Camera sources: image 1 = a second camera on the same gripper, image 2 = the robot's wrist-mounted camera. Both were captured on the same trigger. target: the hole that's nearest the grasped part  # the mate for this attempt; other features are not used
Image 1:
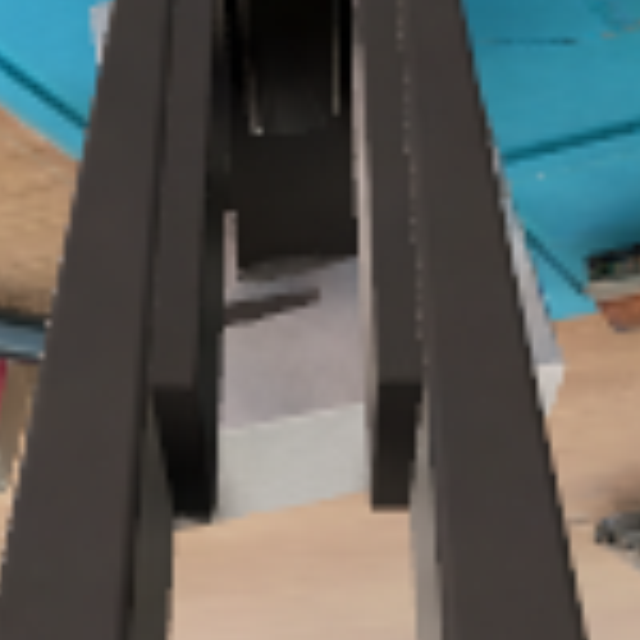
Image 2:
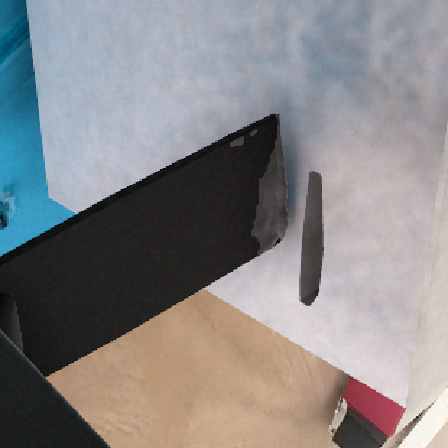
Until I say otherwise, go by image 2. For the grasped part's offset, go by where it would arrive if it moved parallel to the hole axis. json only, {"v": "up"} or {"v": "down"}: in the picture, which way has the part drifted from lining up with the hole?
{"v": "up"}
